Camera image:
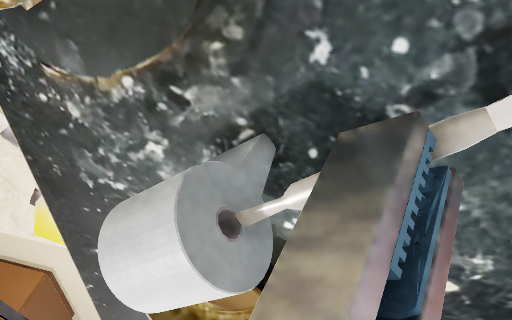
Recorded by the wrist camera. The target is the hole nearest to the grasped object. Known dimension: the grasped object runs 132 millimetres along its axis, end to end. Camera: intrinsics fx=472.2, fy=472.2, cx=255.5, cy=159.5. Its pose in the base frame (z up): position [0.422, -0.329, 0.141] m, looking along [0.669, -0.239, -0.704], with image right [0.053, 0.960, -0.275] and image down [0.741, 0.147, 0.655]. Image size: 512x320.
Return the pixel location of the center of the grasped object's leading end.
[239, 220]

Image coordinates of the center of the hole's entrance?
[229, 224]

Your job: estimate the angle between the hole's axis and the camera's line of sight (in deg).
48

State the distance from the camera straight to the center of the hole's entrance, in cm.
15.7 cm

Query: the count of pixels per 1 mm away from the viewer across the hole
2.1

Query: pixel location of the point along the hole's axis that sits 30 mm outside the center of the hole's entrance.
[301, 198]

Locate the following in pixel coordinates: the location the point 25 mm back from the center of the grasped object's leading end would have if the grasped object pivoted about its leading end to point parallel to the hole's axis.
[299, 199]

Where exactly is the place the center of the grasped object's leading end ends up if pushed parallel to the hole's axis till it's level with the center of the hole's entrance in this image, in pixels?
[232, 223]

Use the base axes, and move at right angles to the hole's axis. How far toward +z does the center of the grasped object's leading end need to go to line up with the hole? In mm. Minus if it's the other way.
1.2

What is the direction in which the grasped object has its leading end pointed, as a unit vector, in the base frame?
[0.58, -0.81, 0.10]

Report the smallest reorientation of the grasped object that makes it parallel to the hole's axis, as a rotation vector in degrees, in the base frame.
[5, 3, 2]

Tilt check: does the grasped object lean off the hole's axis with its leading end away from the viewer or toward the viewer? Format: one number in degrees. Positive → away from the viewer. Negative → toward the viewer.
-6

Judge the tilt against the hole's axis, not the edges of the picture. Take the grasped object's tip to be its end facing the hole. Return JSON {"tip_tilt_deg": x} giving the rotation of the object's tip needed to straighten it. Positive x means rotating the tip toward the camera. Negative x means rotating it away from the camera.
{"tip_tilt_deg": -6}

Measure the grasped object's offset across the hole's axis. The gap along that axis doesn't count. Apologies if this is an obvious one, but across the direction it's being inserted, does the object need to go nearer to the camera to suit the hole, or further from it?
nearer

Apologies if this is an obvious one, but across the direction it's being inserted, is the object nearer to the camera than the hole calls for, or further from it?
further
